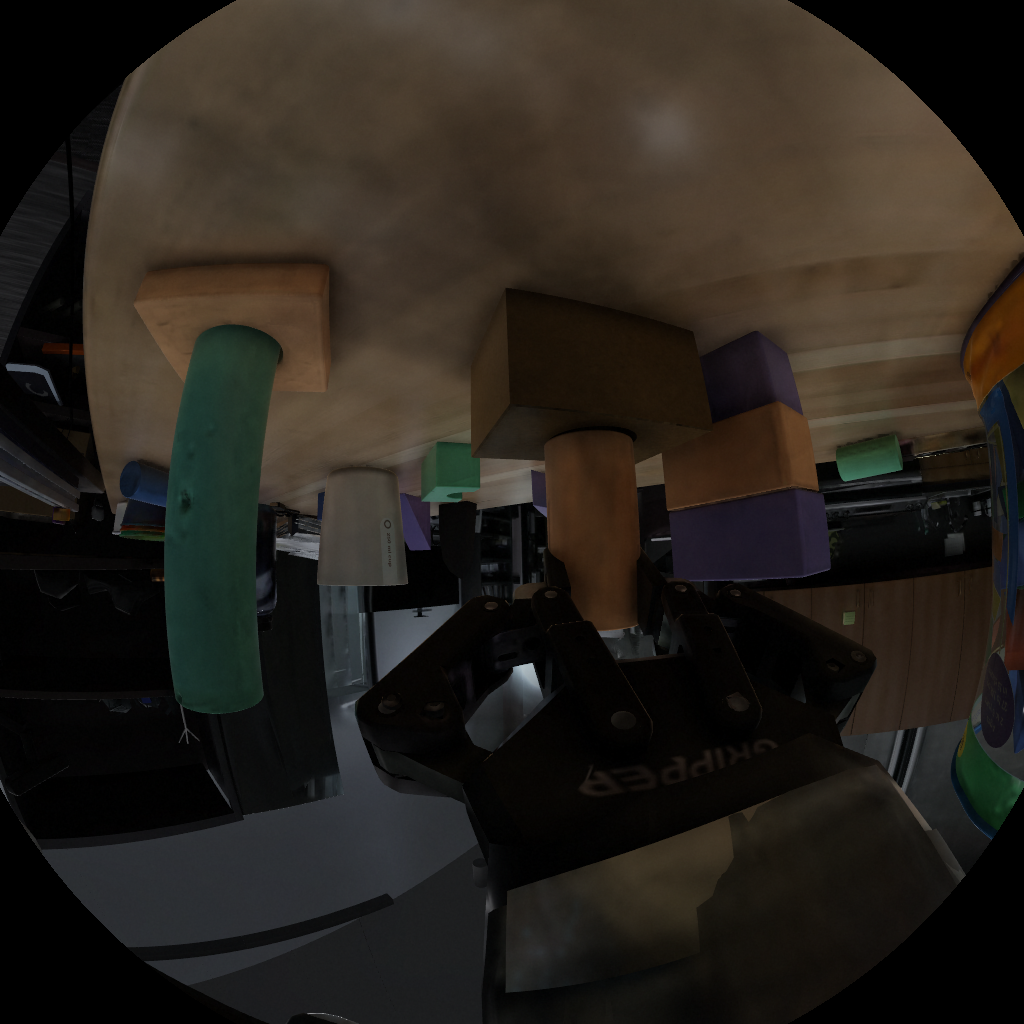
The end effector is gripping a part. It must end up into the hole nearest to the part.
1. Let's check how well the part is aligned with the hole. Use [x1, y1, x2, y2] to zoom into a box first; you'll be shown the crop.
[420, 380, 720, 680]
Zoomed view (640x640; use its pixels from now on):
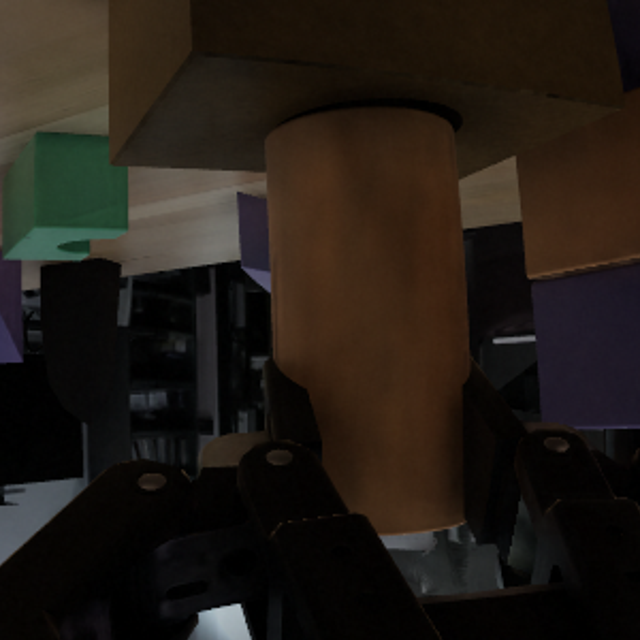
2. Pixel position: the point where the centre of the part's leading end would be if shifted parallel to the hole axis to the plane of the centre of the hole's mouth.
(358, 128)
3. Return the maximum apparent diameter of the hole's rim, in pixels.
190
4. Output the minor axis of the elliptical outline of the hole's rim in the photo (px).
57
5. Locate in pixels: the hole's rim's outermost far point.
(369, 156)
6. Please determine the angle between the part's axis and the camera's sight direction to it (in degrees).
73
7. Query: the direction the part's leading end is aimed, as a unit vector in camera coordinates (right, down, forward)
[-0.02, -0.99, 0.13]
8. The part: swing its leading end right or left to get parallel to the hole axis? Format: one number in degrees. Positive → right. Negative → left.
-1
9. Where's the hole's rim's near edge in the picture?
(365, 98)
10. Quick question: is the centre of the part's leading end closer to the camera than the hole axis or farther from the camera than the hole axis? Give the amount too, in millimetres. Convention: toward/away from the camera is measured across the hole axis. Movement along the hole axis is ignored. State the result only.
2 mm closer
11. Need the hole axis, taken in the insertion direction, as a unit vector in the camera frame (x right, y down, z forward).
[-0.04, -0.99, 0.13]
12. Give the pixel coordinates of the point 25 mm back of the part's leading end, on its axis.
(366, 259)
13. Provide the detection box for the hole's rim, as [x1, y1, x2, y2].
[272, 98, 462, 157]
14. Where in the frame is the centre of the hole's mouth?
(367, 130)
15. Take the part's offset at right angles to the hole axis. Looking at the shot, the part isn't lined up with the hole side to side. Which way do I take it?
Right
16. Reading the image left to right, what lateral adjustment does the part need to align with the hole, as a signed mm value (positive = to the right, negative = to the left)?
+2 mm
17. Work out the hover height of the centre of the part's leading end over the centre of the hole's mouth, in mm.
2
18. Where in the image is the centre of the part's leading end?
(359, 136)
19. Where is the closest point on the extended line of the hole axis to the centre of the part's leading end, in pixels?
(368, 138)
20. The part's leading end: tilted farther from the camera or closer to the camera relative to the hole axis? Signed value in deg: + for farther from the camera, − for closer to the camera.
0
